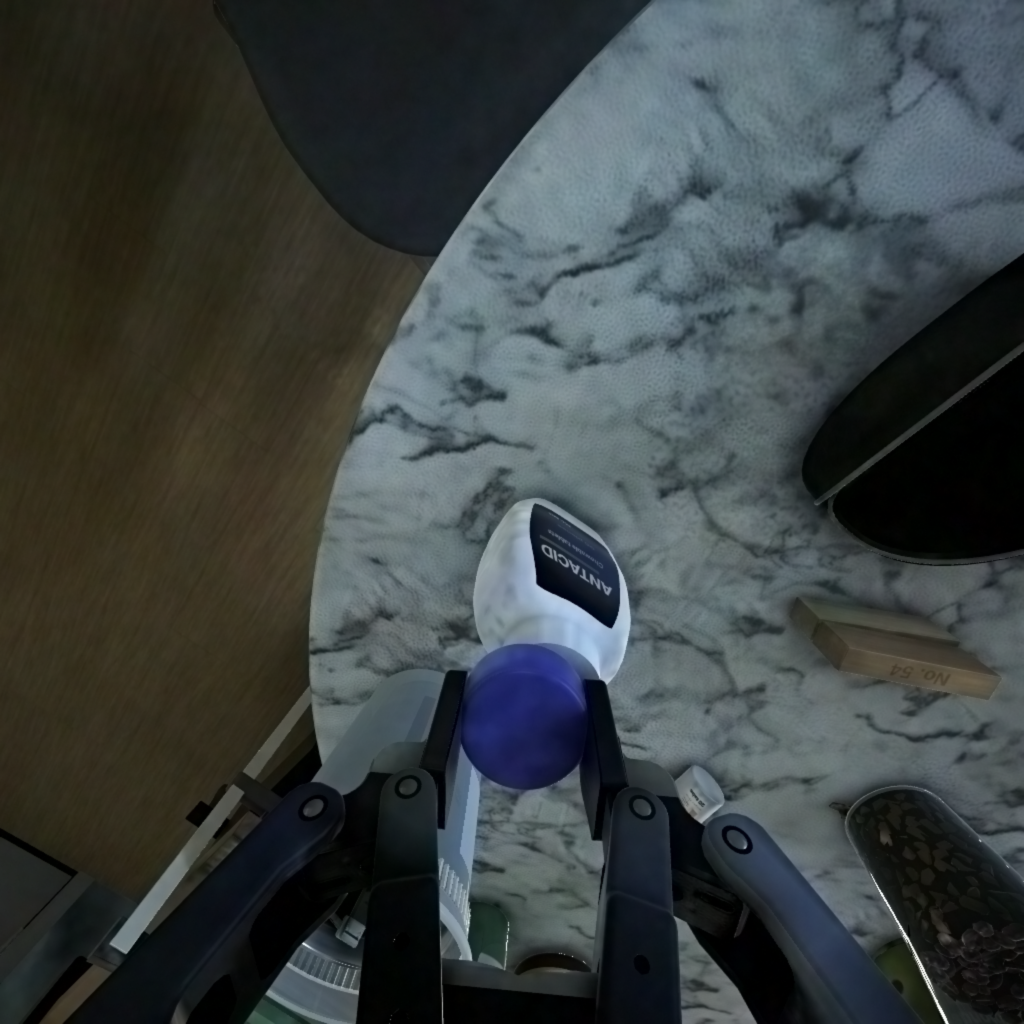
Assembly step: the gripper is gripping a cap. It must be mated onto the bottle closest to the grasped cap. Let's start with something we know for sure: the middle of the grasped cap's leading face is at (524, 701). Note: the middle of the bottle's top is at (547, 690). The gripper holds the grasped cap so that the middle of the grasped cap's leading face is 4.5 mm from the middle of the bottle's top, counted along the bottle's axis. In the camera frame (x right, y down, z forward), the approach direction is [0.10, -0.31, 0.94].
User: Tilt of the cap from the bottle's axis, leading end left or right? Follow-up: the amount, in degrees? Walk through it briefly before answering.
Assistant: Leading end at (524, 701)
10 mm back along its center line: (524, 720)
If it were straight, that would be at (521, 725)
The difference has a component of 1.8 px right
At about 3.34 px/mm, that's 1.8 / 3.34 = 0.5 mm
Its rear end leans asin(0.5 / 10) = 3° that way, so its leading end points left
Final answer: left, 3°
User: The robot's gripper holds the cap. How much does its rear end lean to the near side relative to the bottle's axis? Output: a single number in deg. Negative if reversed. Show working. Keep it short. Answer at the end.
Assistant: If it were straight, the cap would be seen about 41° from end-on
It's seen about 31° from end-on
Its rear end leans 41 - 31 = 10° to the near side, so its leading end points to the far side
Final answer: +10
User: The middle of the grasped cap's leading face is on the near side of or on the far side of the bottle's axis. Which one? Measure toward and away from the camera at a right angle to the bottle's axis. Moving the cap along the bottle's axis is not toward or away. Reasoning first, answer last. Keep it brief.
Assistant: Leading end at (524, 701), bottle at (547, 690)
Gap along the axis ≈ 4.5 mm
Pushed straight on, it lands at (525, 692)
Its miss has a component of 4.4 px to the far side
Scale that way ≈ 2.49 px/mm
Offset = 4.4 / 2.49 = 1.8 mm
Final answer: far side
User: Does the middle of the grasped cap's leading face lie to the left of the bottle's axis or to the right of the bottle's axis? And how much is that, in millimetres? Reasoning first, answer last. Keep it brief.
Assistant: Leading end at (524, 701), bottle at (547, 690)
Gap along the axis ≈ 4.5 mm
Pushed straight on, it lands at (525, 692)
Its miss has a component of 21.9 px left
Scale that way ≈ 3.04 px/mm
Offset = 21.9 / 3.04 = 7.2 mm
Final answer: left, 7.2 mm
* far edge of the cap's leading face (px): (521, 758)
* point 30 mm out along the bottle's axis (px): (544, 767)
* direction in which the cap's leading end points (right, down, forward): [0.04, -0.14, 0.99]
